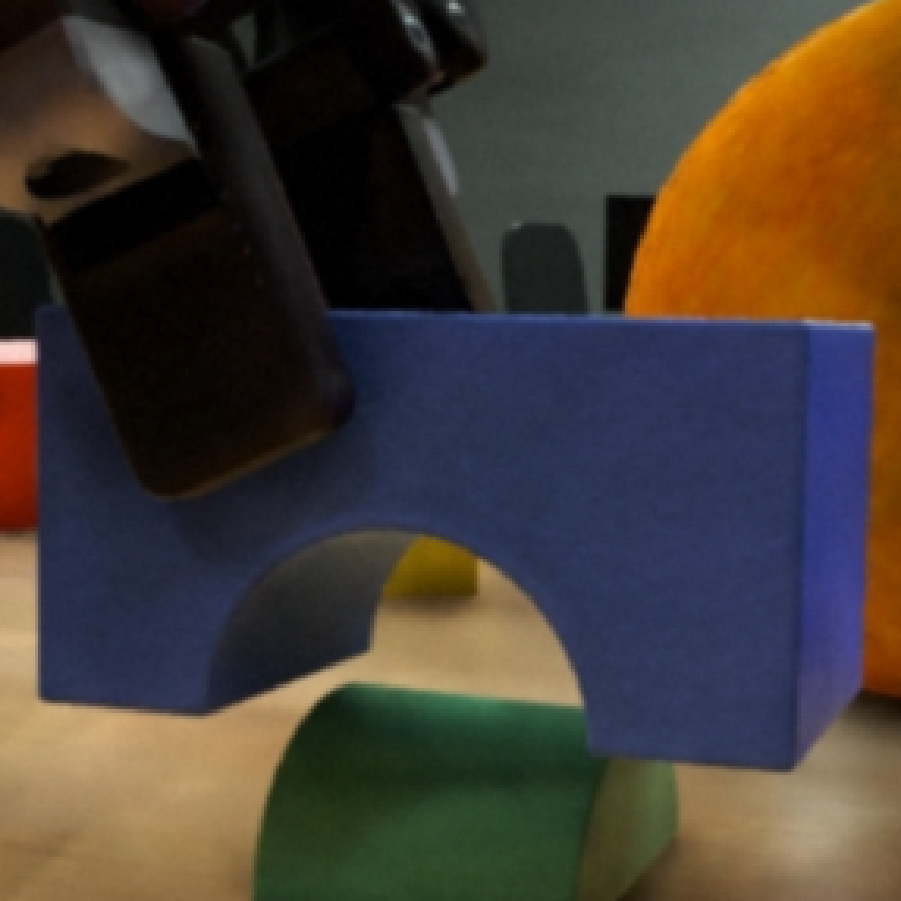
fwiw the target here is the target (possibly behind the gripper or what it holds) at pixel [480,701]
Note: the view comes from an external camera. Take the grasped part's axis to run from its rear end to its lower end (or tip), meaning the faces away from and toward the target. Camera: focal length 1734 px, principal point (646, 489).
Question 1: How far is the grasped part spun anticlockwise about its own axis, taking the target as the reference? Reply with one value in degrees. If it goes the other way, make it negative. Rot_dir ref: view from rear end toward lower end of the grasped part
+1
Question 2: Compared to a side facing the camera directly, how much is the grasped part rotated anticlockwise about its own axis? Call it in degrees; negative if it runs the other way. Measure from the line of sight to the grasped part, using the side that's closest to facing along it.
-22
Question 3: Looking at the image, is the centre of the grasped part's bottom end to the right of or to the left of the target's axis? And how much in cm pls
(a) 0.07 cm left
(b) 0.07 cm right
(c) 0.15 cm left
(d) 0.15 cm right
c
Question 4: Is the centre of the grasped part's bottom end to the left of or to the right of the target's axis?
Left
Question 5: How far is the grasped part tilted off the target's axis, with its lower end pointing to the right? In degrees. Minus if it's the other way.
-1
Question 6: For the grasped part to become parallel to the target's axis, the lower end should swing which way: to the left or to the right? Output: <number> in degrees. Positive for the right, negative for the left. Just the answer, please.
+1
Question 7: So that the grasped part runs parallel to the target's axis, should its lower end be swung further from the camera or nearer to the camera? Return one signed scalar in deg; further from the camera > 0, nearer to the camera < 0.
+4
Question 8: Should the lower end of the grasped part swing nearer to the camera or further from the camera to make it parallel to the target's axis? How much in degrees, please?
4 degrees further
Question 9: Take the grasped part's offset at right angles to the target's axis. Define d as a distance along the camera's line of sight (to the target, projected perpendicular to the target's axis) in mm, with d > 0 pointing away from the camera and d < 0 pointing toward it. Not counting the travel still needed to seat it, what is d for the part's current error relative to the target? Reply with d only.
-14.8
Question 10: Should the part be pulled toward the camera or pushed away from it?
pushed
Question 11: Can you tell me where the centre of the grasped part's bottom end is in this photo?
(465, 698)
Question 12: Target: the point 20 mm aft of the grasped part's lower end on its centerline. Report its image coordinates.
(468, 500)
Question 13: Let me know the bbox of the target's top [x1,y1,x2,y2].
[314, 675, 637, 731]
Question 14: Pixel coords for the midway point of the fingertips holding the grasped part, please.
(364, 458)
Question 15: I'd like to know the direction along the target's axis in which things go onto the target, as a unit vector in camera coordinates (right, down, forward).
[-0.01, 0.99, 0.15]
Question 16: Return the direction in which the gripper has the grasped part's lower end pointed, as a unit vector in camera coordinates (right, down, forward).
[-0.02, 1.00, 0.09]
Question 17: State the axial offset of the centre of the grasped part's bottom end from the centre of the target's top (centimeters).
0.46
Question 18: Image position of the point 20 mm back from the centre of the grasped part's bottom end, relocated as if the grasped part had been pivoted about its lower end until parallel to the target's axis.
(464, 502)
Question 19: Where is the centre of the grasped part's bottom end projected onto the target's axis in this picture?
(480, 661)
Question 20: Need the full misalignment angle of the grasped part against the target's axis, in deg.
4
